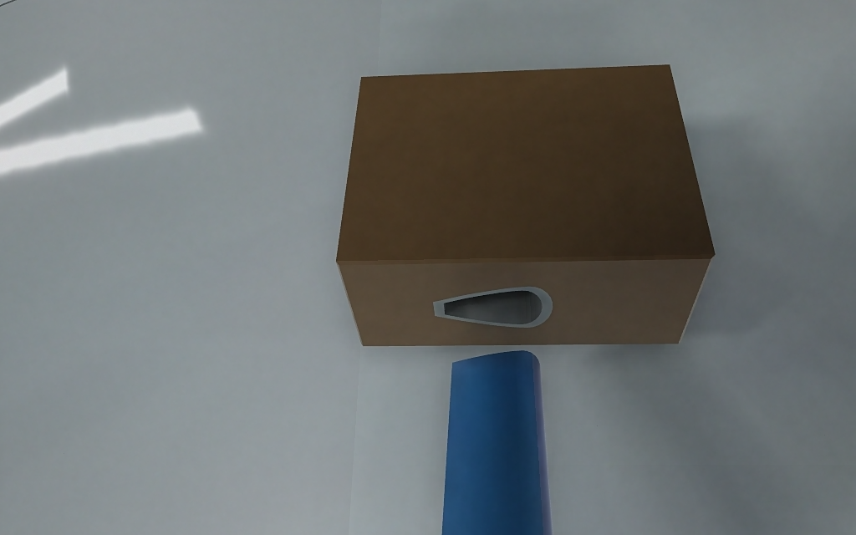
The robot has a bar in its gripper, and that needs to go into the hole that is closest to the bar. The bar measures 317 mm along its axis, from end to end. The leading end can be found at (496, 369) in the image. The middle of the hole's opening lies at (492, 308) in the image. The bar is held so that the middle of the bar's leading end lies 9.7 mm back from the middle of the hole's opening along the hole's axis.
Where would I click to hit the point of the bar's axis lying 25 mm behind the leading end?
(497, 514)
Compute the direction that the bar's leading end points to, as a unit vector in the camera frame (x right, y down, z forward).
[0.07, -0.60, 0.80]
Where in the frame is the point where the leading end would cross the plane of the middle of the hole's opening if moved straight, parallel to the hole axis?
(495, 313)
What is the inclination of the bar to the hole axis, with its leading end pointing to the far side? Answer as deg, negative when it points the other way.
17.4
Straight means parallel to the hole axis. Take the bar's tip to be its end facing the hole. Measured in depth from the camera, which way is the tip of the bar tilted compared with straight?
Away from the camera
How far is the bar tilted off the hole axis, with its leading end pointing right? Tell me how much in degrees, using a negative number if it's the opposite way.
0.5
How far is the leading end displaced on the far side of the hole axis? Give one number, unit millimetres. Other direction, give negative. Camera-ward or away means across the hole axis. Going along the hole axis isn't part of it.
1.6
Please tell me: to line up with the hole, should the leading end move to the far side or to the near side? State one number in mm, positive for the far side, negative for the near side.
-1.6
